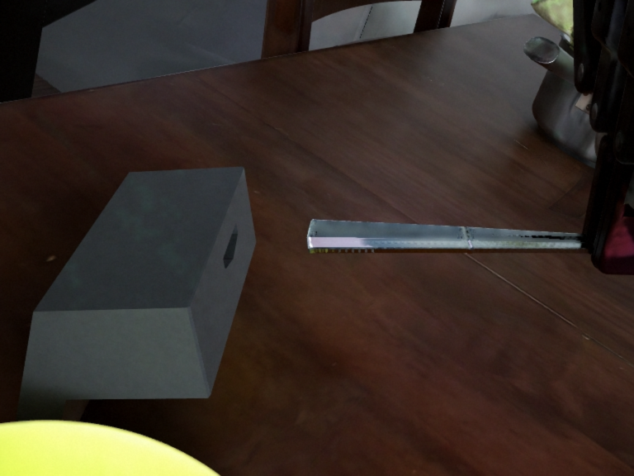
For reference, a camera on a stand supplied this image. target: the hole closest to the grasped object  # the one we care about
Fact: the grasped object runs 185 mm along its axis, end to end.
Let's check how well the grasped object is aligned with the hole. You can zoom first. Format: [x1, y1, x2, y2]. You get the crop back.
[180, 10, 550, 380]
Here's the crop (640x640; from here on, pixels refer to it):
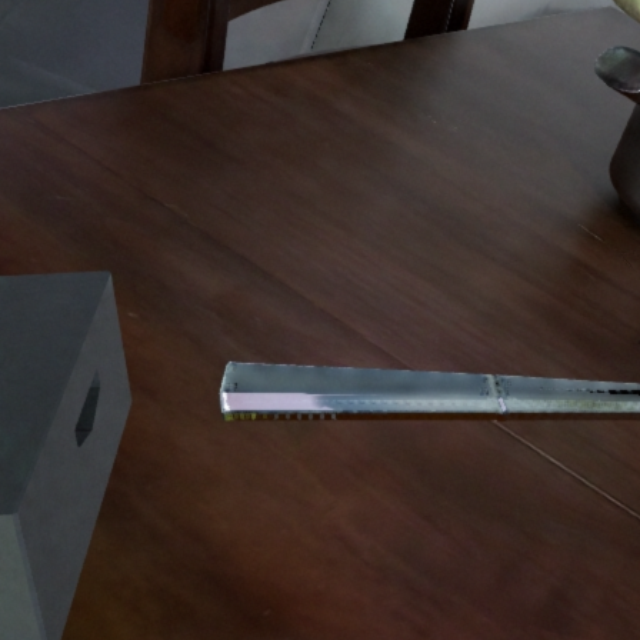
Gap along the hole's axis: 23.9 mm
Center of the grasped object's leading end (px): [219, 393]
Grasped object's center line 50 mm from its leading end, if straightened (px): [499, 383]
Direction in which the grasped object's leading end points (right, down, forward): [-1.00, -0.01, 0.04]
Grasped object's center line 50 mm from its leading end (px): [496, 397]
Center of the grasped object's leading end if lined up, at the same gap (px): [218, 408]
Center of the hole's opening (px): [89, 413]
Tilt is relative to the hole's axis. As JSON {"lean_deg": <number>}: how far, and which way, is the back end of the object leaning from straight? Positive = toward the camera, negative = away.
{"lean_deg": -5}
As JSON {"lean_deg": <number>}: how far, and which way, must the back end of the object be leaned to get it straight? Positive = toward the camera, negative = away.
{"lean_deg": 5}
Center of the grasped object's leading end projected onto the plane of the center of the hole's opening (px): [91, 398]
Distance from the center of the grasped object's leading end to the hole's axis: 3.4 mm
